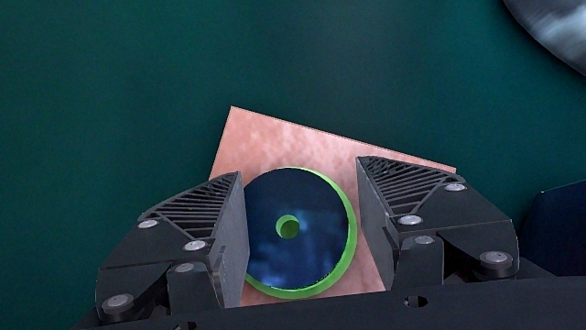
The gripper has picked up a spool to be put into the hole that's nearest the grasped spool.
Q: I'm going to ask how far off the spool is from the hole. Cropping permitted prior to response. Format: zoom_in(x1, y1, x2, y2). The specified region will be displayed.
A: zoom_in(180, 110, 400, 330)
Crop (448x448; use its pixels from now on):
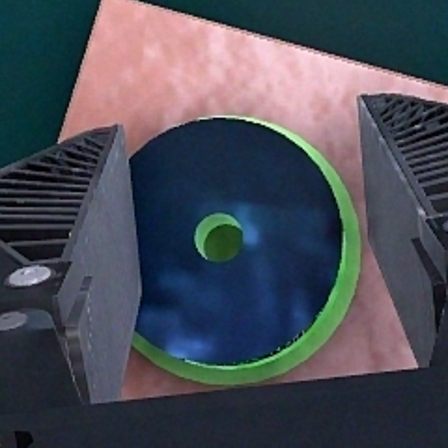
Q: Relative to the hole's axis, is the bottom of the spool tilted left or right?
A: right
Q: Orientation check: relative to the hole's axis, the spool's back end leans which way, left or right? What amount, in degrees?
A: left, 7 degrees
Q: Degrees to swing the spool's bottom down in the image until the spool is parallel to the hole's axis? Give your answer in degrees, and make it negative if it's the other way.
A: -3
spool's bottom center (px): (226, 246)
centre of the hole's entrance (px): (228, 247)
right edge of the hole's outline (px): (346, 247)
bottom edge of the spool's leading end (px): (225, 364)
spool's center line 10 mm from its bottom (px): (221, 240)
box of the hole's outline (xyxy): [110, 131, 345, 368]
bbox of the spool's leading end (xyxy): [113, 135, 339, 363]
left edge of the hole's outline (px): (108, 247)
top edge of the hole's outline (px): (228, 130)
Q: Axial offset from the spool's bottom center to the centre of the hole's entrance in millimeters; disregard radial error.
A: Hard to tell when looking along the axis: probably 0 to 17 mm. A side view would help.
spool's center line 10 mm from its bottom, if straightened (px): (228, 243)
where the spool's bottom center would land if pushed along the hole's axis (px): (224, 248)
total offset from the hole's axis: 1 mm
